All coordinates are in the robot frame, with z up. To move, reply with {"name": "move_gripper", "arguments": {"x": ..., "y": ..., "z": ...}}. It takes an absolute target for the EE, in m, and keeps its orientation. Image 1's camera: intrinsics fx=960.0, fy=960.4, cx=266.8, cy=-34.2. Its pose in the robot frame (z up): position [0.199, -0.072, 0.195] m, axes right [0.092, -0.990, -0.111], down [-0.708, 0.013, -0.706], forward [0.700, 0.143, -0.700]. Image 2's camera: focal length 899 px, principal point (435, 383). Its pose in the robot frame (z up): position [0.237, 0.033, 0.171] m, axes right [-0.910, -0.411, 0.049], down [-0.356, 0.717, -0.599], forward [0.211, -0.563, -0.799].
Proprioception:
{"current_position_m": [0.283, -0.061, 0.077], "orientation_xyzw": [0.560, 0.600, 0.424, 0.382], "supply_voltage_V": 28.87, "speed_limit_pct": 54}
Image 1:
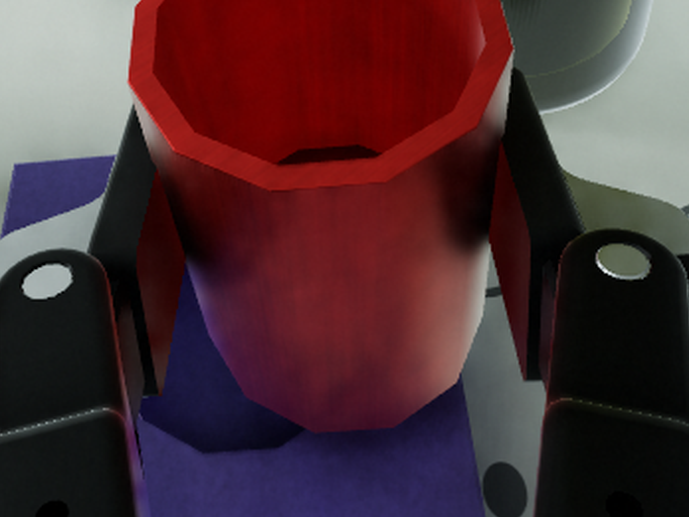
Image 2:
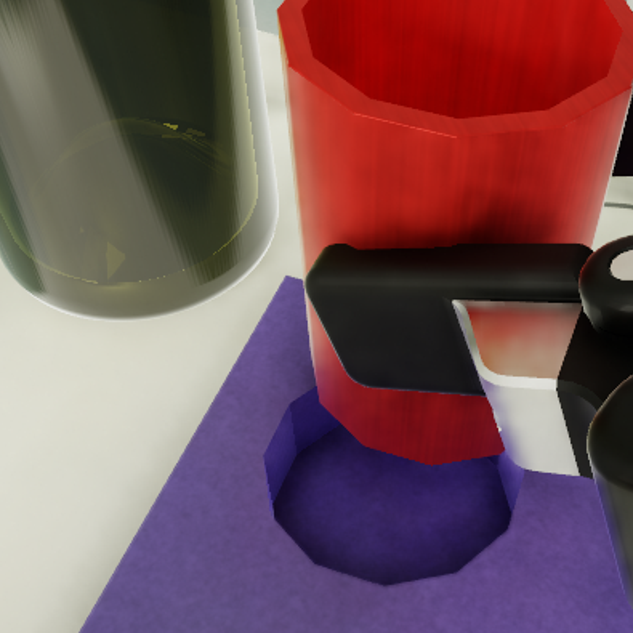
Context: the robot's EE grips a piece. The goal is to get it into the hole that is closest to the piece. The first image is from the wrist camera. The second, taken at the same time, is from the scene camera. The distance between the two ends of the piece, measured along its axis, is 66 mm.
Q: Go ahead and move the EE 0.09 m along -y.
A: {"name": "move_gripper", "arguments": {"x": 0.283, "y": -0.151, "z": 0.077}}
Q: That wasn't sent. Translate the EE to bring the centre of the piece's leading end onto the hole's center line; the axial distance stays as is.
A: {"name": "move_gripper", "arguments": {"x": 0.283, "y": -0.043, "z": 0.077}}
